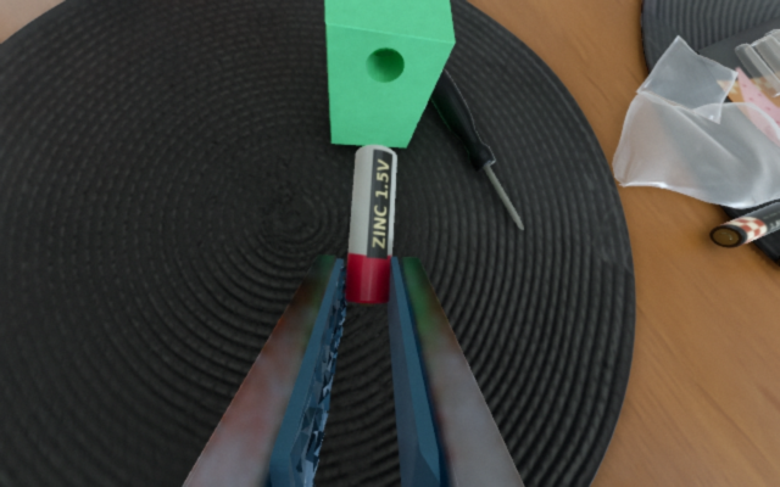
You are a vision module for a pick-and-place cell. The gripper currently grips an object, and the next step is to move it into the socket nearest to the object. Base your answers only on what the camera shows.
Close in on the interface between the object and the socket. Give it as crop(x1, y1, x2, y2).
crop(210, 0, 540, 330)
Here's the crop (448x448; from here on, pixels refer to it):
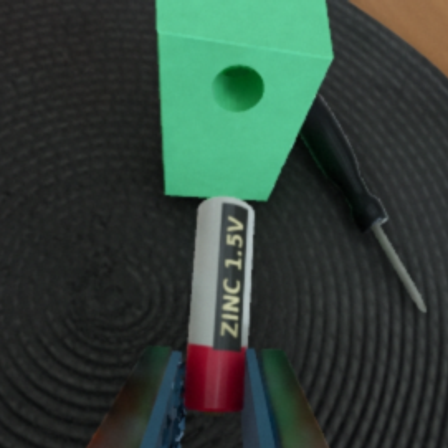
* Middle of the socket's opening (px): [237, 90]
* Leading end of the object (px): [226, 208]
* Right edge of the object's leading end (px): [254, 209]
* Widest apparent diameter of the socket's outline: 53 px
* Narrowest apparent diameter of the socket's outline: 47 px
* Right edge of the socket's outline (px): [264, 88]
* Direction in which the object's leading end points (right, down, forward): [0.05, -0.99, 0.16]
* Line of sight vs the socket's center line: 44°
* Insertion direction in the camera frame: [-0.06, -0.98, 0.19]
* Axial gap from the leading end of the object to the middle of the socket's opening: 37.7 mm
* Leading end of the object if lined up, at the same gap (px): [246, 213]
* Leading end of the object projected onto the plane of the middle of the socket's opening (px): [218, 82]
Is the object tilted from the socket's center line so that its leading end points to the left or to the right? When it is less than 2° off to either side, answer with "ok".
Right
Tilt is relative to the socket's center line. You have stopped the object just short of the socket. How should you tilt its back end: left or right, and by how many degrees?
Right, 7°
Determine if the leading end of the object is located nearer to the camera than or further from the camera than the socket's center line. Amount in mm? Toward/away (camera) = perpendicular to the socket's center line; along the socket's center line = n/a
2.7 mm nearer
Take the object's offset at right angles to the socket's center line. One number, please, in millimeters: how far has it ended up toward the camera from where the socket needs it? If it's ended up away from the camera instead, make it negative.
+2.7 mm
